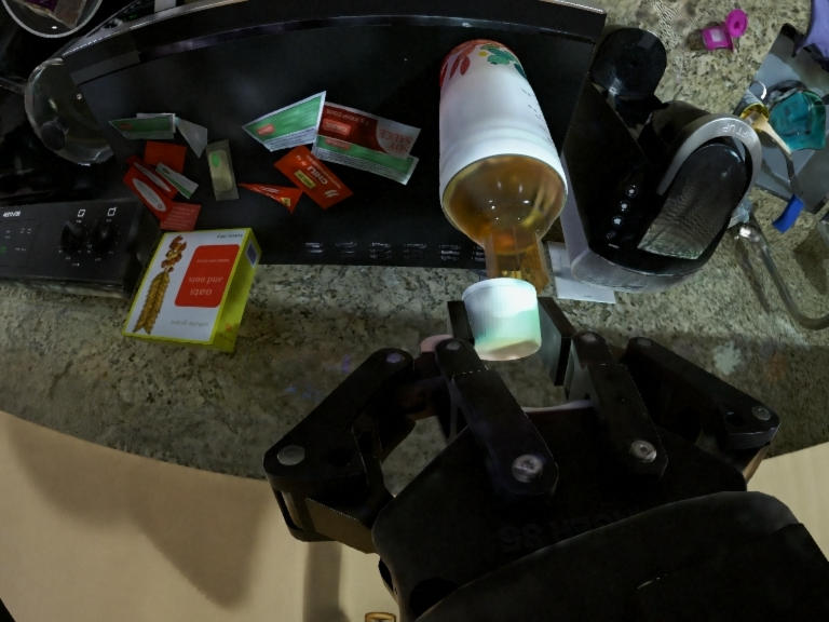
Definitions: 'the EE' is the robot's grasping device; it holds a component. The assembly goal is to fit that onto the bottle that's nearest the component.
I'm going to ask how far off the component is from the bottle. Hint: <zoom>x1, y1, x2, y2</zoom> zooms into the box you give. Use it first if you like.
<zoom>410, 220, 580, 390</zoom>
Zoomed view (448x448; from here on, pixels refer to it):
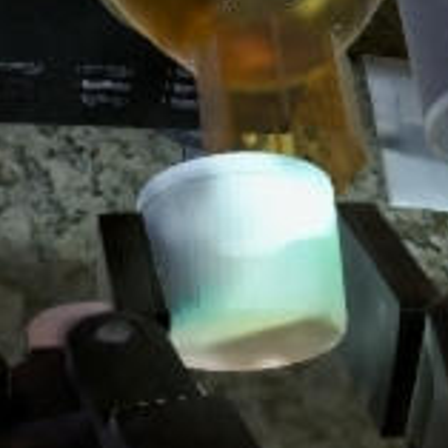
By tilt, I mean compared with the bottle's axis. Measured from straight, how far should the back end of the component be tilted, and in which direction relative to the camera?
6.2°, toward the camera
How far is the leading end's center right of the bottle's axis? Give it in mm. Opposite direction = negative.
-9.0
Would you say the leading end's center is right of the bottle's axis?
No
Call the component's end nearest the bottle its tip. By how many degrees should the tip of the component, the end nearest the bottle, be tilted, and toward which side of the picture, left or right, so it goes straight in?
1.8° to the left
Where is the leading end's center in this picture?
(234, 197)
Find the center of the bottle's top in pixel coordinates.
(286, 167)
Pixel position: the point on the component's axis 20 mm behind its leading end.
(241, 315)
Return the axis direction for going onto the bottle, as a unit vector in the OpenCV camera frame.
[0.03, -0.86, 0.51]
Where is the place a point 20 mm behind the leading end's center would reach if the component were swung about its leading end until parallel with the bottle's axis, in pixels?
(244, 309)
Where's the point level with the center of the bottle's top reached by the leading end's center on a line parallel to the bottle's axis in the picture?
(232, 173)
